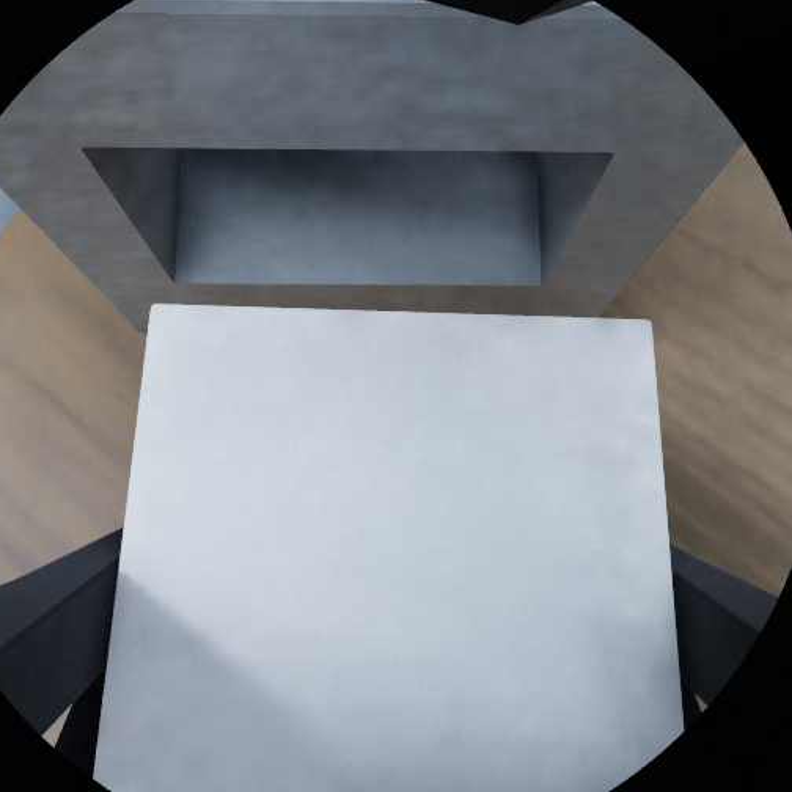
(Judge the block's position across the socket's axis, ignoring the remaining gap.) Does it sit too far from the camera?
Yes.

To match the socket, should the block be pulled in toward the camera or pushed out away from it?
Pulled in

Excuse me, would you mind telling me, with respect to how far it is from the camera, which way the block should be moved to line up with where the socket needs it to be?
Nearer the camera

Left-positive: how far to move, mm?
5.4 mm

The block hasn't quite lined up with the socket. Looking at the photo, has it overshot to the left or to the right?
It has overshot to the right.

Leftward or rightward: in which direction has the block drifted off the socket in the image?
Rightward

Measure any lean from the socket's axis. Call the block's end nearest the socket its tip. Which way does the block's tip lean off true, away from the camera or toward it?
Away
